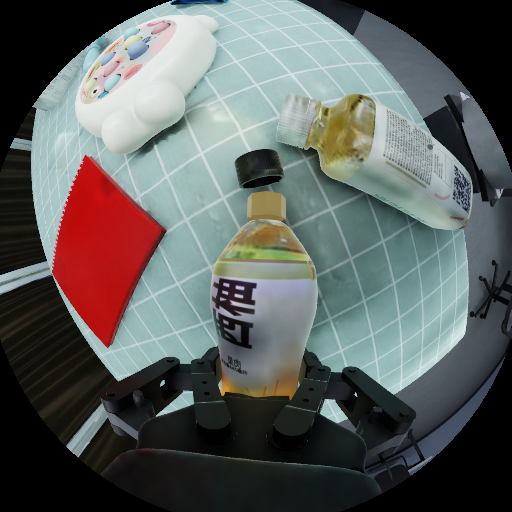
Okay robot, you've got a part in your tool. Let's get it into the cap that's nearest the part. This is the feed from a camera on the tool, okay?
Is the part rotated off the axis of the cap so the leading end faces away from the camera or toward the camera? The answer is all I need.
Away
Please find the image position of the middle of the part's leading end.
(266, 197)
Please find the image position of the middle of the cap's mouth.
(262, 182)
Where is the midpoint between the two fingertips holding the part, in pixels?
(261, 357)
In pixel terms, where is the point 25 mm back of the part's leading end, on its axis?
(265, 234)
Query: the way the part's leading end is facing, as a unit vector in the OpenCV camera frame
[0.03, -1.00, 0.03]
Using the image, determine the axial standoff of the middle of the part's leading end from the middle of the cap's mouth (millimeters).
10.7
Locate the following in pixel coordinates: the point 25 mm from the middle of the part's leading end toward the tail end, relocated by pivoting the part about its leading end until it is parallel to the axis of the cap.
(275, 233)
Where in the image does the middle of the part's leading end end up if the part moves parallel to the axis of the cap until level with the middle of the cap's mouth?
(263, 182)
